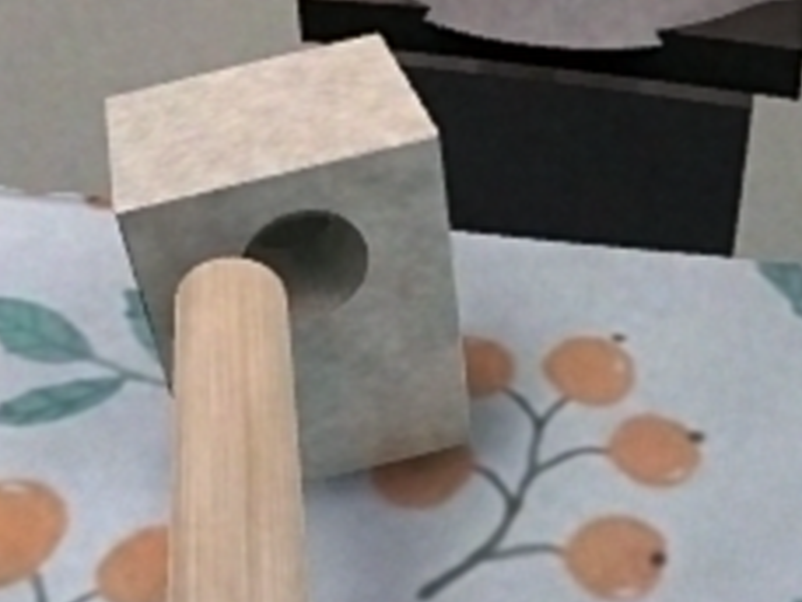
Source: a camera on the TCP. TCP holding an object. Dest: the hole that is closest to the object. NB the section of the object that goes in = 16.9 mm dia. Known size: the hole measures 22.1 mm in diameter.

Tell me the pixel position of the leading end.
(230, 298)
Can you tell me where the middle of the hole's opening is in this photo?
(304, 266)
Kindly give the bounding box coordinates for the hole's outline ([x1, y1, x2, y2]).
[240, 210, 368, 319]
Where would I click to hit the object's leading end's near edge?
(218, 255)
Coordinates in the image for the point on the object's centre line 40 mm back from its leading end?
(236, 496)
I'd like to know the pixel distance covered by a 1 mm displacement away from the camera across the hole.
4.9
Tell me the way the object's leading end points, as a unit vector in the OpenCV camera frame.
[0.00, -0.62, 0.79]
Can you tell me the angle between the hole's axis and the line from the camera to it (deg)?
35 degrees
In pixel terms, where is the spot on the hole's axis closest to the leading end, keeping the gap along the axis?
(322, 323)
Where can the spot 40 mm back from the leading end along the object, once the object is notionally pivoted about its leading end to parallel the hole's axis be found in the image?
(269, 478)
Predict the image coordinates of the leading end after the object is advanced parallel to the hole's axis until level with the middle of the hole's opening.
(218, 241)
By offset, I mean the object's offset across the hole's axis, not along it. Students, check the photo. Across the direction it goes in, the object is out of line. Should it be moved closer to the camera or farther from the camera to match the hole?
Farther
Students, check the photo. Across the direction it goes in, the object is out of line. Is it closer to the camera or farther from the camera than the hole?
Closer
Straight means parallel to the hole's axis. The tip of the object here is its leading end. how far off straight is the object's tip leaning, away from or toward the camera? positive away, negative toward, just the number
-3°
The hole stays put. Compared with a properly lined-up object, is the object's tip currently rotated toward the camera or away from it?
The tip is rotated 3° toward the camera.
